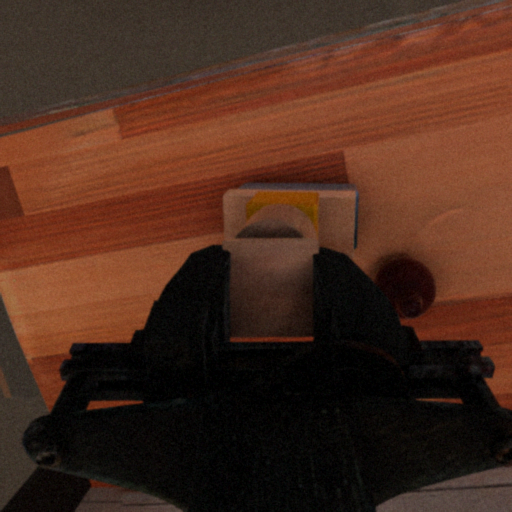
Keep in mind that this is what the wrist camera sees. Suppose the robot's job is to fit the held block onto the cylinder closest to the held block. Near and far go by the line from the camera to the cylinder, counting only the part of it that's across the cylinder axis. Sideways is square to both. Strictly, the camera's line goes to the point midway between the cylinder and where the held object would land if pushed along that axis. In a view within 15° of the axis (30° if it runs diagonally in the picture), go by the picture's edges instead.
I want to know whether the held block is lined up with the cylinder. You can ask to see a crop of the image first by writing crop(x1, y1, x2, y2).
crop(200, 200, 370, 370)
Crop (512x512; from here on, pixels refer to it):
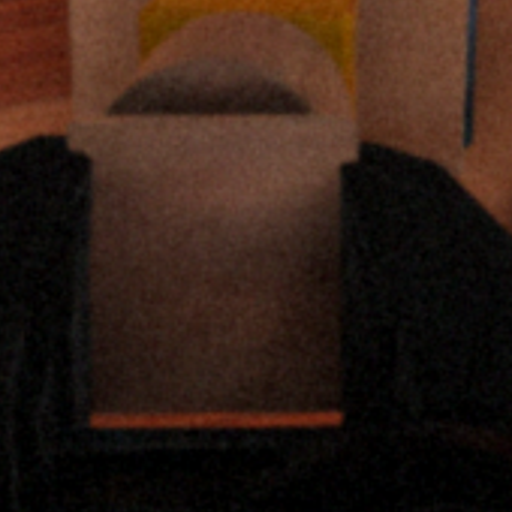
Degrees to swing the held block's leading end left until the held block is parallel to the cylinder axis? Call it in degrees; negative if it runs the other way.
-4
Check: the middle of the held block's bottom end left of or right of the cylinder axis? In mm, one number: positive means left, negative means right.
-2.8
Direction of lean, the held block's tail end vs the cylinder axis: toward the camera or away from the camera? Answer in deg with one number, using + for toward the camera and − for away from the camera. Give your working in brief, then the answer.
Leading end at (211, 249)
10 mm back along its center line: (213, 262)
If it were straight, that would be at (198, 281)
The difference has a component of 21.9 px toward the camera
At about 8.92 px/mm, that's 21.9 / 8.92 = 2.5 mm
Its tail end leans asin(2.5 / 10) = 14° that way, so its leading end points away from the camera
Final answer: 14
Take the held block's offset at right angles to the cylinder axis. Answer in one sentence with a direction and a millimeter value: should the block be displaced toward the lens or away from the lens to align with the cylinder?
It should be displaced 4.7 mm toward the lens.
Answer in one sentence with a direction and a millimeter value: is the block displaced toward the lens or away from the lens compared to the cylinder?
It is displaced 4.7 mm away from the lens.
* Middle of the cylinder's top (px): (211, 187)
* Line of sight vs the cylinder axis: 19°
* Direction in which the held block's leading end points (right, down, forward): [0.01, -0.09, 1.00]
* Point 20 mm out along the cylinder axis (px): (184, 246)
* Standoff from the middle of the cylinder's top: 5.5 mm
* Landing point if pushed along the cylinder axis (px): (218, 232)
